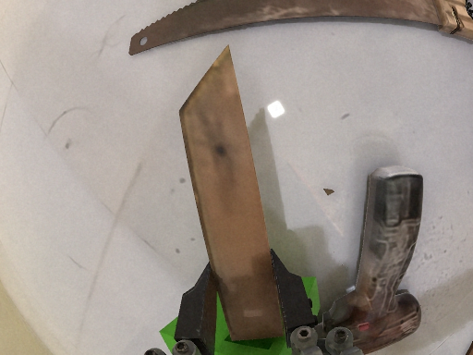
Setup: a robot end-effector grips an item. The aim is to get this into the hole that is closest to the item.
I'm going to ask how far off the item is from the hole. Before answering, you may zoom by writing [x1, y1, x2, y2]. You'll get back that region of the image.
[100, 105, 350, 355]
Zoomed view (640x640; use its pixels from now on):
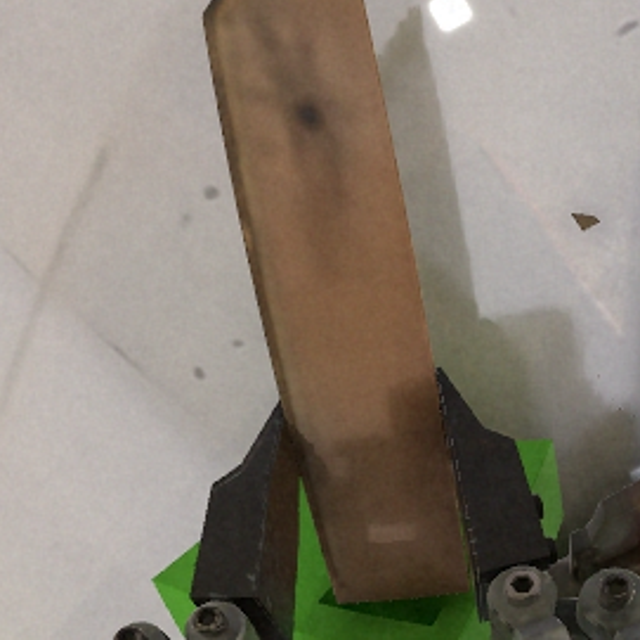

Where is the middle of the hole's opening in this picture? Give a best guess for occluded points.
[380, 602]

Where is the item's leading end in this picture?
[403, 590]

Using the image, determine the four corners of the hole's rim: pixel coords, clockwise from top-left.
[335, 580], [447, 599], [432, 626], [316, 602]

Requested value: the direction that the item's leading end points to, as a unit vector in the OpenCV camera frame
[0.19, 0.98, 0.04]

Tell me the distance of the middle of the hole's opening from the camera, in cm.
16.7 cm

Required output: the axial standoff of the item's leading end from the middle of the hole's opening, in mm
3.7

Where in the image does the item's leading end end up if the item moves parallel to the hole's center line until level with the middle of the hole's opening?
[406, 599]

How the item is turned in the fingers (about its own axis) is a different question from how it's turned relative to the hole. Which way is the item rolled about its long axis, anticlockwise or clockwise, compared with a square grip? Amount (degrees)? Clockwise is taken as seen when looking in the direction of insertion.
2° clockwise

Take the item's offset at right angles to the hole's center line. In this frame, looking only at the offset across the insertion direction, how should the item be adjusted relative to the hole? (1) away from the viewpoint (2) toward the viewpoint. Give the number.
1

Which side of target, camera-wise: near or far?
Near.

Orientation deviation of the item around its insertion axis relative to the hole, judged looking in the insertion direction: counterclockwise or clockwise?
counterclockwise

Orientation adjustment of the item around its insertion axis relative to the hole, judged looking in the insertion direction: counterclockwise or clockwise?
clockwise

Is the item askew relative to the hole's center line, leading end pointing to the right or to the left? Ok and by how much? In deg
4° left

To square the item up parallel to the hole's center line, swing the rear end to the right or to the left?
left
